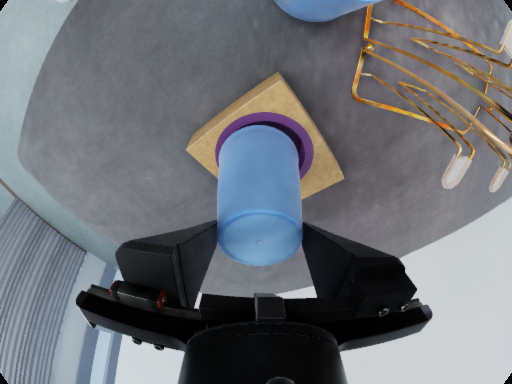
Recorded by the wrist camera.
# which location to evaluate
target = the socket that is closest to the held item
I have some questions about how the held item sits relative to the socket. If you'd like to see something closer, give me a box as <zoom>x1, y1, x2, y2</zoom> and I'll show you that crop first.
<zoom>150, 70, 370, 290</zoom>
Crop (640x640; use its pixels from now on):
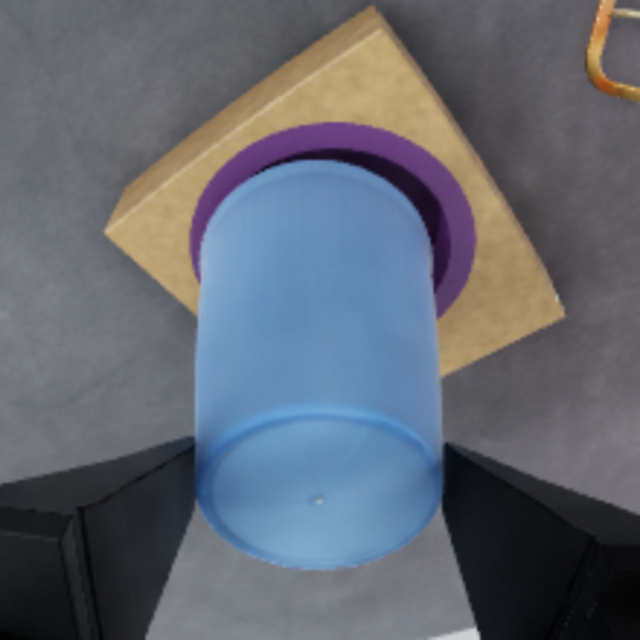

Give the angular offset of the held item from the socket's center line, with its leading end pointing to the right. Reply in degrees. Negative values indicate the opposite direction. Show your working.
Leading end at [316, 269]
50 mm back along its center line: [317, 351]
If it were straight, that would be at [315, 369]
The difference has a component of 1.8 px to the right
At about 3.37 px/mm, that's 1.8 / 3.37 = 0.5 mm
Its back end leans asin(0.5 / 50) = 1° that way, so its leading end points to the left
=> -1

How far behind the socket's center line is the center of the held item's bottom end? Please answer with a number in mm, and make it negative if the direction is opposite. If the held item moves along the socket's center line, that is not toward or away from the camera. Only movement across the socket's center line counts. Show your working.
Leading end at [316, 269], socket at [333, 255]
Gap along the axis ≈ 7.9 mm
Pushed straight in, it lands at [316, 256]
Its miss has a component of 1.1 px away from the viewer
Scale that way ≈ 2.2 px/mm
Offset = 1.1 / 2.2 = 0.5 mm
=> 0.5

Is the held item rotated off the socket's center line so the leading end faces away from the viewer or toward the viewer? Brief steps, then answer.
If it were straight, the held item would be seen about 37° from end-on
It's seen about 29° from end-on
Its back end leans 37 - 29 = 8° toward the viewer, so its leading end points away from the viewer
=> Away
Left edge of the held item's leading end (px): [200, 272]
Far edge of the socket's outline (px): [333, 341]
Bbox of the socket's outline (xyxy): [215, 149, 450, 341]
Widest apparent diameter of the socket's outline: 236 px
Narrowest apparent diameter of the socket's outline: 191 px
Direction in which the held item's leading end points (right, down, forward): [0.01, -0.59, 0.80]
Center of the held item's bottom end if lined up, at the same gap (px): [333, 268]
